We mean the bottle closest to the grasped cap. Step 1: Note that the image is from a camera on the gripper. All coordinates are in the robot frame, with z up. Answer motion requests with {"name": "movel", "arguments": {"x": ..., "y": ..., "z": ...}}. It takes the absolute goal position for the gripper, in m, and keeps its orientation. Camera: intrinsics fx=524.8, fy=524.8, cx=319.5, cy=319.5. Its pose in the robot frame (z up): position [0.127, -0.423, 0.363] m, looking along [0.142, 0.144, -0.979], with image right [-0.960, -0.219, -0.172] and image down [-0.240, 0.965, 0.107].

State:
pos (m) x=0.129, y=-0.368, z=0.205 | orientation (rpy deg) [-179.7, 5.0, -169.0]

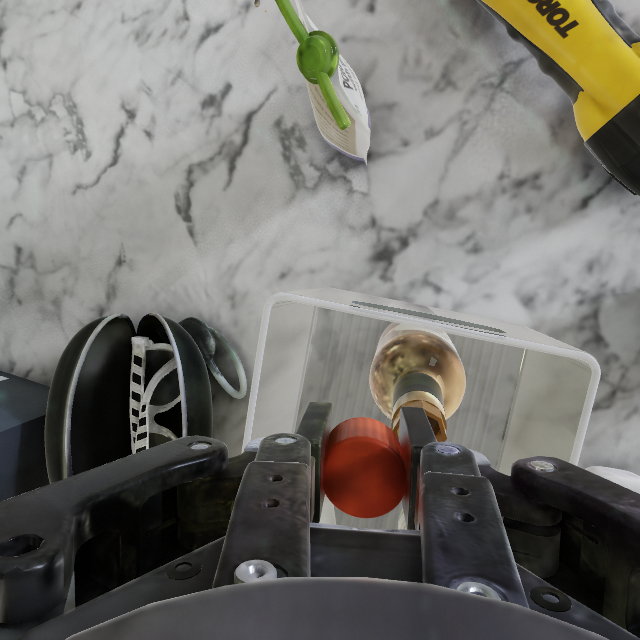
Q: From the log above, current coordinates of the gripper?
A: x=0.129, y=-0.368, z=0.205
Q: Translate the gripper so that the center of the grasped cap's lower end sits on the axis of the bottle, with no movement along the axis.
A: {"name": "movel", "arguments": {"x": 0.112, "y": -0.368, "z": 0.205}}
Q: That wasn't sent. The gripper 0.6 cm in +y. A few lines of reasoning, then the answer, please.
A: Now at x=0.129, y=-0.368, z=0.205
Move by x=0.000, y=0.006, z=0.000
x: 0.129 + 0.000 = 0.129
y: -0.368 + 0.006 = -0.362
z: 0.205 + 0.000 = 0.205
Final answer: {"name": "movel", "arguments": {"x": 0.129, "y": -0.362, "z": 0.205}}
